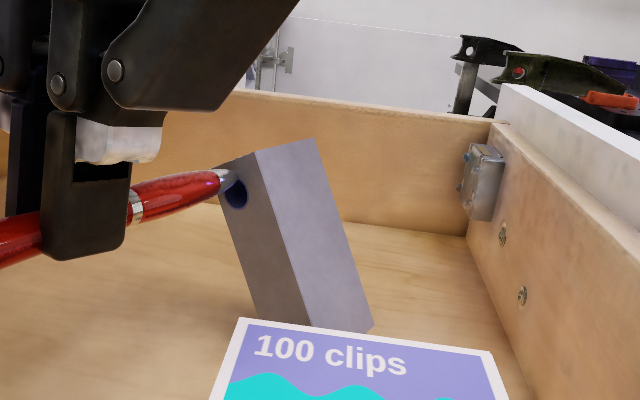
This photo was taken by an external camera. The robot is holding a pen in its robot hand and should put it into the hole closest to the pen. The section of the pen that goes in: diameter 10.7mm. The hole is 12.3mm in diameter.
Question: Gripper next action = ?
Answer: Tilt the pen's back end 6° farther from the camera, pivoting on its leading end. Shift the pen 7 mm down in the image and 3 mm farther from the camera. Then slide it straight in.
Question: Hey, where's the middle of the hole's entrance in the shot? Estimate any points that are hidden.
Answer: (235, 193)
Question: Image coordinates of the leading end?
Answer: (235, 176)
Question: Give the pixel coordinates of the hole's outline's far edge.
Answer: (225, 196)
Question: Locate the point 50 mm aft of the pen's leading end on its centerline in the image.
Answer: (137, 204)
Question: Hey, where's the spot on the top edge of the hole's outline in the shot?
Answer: (231, 178)
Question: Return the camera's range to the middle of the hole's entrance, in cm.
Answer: 21.6 cm
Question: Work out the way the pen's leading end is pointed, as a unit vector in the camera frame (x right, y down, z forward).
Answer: [0.48, -0.22, 0.85]
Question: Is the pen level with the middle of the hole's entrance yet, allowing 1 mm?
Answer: Yes
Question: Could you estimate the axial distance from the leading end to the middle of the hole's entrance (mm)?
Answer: 1 mm
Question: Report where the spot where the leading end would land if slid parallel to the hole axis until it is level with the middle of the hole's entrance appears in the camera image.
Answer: (236, 175)
